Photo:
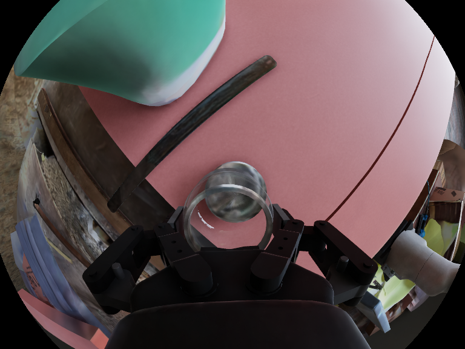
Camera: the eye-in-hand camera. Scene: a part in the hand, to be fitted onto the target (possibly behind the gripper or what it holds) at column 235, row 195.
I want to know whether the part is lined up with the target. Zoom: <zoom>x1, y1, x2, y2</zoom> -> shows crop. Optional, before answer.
<zoom>170, 150, 280, 260</zoom>
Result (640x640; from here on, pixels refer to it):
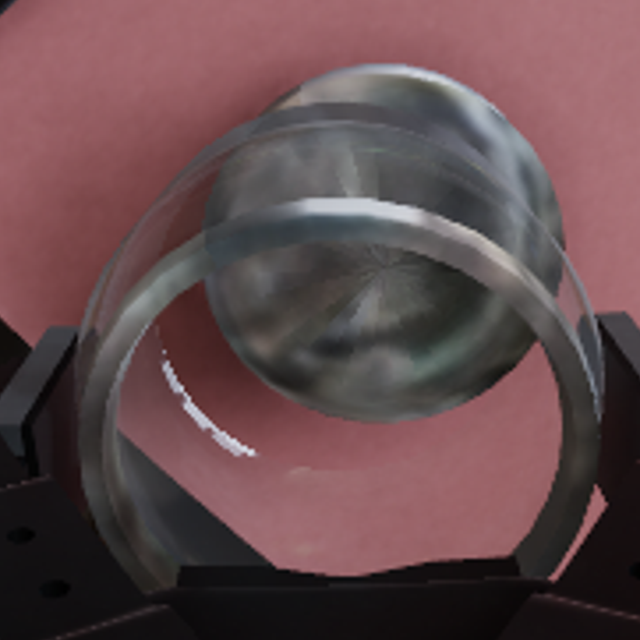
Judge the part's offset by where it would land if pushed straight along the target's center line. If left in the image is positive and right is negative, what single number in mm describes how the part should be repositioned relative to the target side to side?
-8.0 mm
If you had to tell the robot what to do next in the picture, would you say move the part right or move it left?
I'd say move it right.
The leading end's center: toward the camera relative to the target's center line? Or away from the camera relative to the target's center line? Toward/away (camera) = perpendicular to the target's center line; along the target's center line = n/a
away
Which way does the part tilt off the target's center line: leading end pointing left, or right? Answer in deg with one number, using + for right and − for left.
-1
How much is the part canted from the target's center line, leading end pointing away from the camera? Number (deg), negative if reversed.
1
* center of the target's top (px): [382, 265]
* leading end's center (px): [339, 306]
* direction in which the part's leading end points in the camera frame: [-0.02, -0.16, 0.99]
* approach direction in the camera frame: [-0.01, -0.17, 0.98]
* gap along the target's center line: 3.6 mm
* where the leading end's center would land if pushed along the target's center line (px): [339, 300]
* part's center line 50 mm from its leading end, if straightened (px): [333, 430]
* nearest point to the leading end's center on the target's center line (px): [383, 271]
